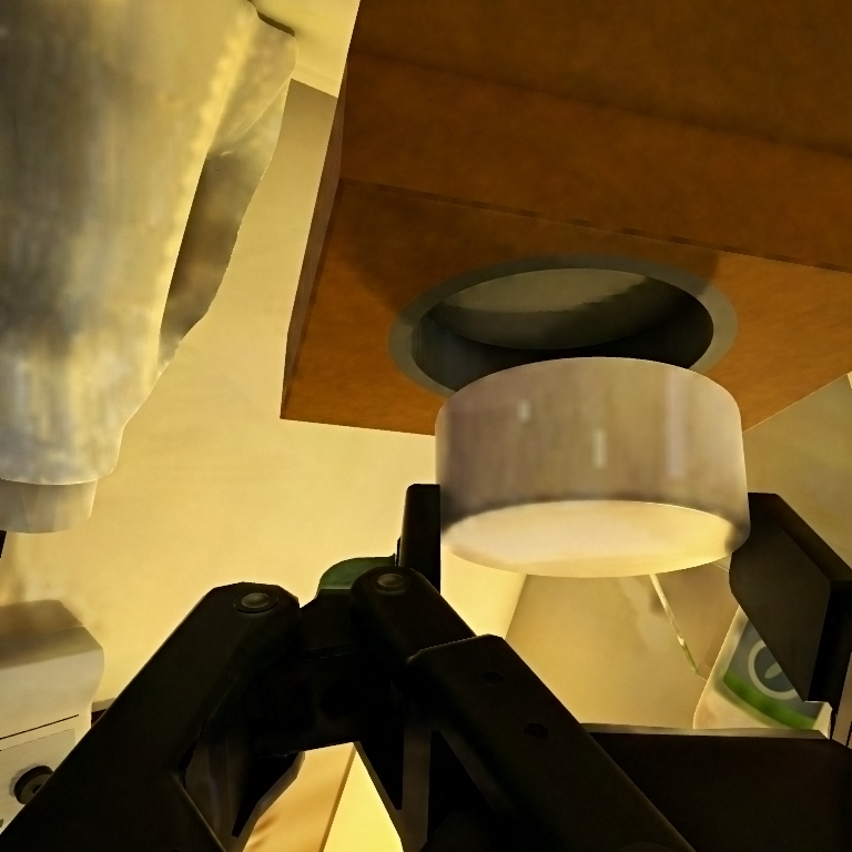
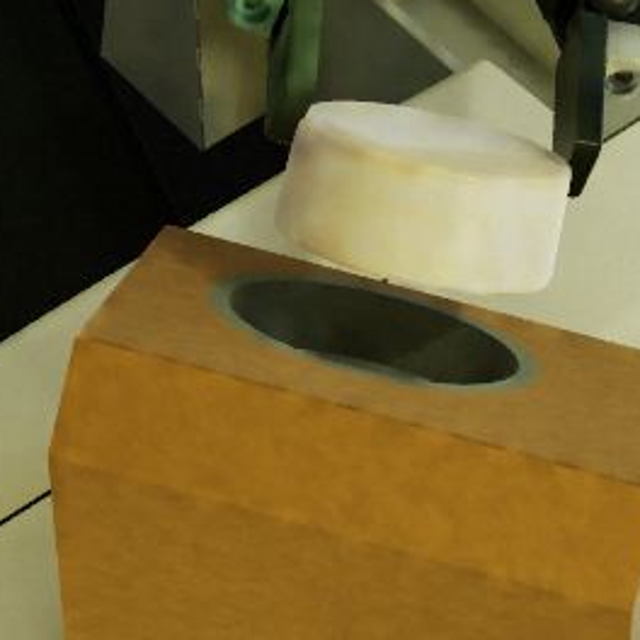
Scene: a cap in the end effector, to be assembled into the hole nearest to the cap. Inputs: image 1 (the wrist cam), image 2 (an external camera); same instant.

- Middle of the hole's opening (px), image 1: (557, 348)
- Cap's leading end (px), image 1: (582, 421)
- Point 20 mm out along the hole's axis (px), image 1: (561, 433)
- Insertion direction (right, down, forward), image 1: [0.02, -0.93, 0.36]
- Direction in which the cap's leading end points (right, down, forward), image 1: [0.04, -0.92, 0.39]
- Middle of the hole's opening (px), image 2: (373, 331)
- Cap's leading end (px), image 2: (410, 254)
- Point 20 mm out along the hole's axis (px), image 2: (395, 244)
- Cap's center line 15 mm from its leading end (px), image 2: (425, 188)
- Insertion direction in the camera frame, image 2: [-0.23, 0.95, 0.22]
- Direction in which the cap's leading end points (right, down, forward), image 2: [-0.21, 0.96, 0.20]
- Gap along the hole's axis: 18.0 mm
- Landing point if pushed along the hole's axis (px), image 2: (391, 332)
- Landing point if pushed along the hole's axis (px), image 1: (578, 344)
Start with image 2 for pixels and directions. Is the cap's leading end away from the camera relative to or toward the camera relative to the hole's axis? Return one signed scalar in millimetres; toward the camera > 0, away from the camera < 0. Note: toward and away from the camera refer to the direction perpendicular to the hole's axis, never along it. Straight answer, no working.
-2.7
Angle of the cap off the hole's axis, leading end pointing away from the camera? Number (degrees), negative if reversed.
-1
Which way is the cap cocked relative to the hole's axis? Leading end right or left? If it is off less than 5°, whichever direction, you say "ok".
ok
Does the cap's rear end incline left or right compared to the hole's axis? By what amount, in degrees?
1° left
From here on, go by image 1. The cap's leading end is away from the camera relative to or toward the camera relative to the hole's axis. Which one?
Toward
